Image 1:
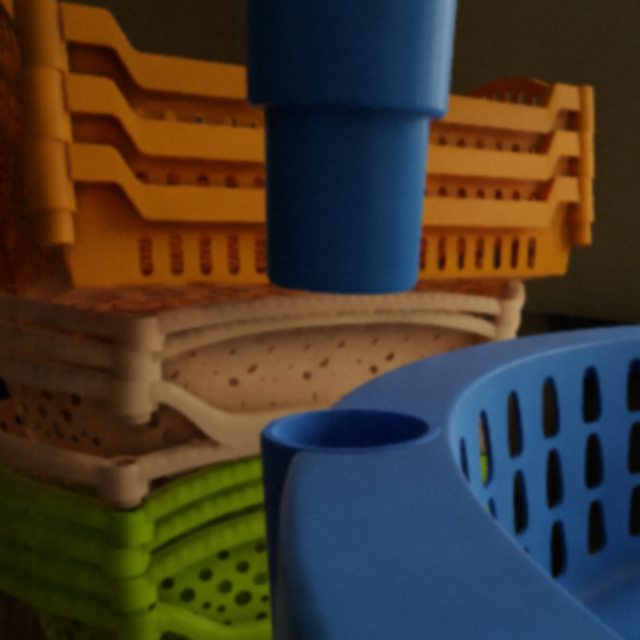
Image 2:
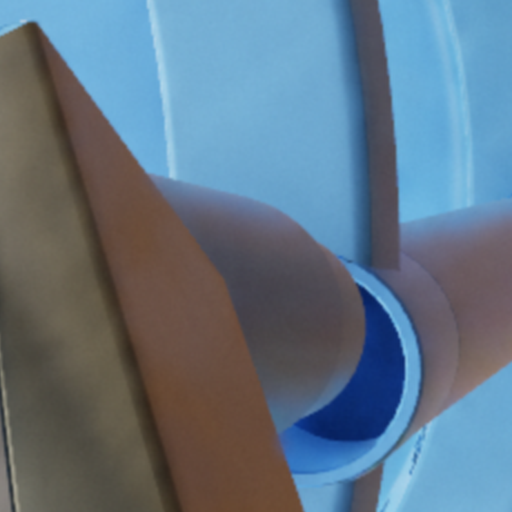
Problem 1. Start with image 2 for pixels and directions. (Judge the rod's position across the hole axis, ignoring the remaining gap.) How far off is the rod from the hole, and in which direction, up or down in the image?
5.3 mm up
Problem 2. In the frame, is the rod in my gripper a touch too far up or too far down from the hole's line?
up
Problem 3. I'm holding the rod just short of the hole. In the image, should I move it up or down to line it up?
down
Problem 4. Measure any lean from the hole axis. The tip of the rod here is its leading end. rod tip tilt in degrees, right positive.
3.2
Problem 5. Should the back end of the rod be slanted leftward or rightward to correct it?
It should be slanted rightward.
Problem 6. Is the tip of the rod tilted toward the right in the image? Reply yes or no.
yes
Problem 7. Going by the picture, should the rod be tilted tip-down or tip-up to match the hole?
tip-up
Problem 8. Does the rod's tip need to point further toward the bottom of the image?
No
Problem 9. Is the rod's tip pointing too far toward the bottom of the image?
Yes
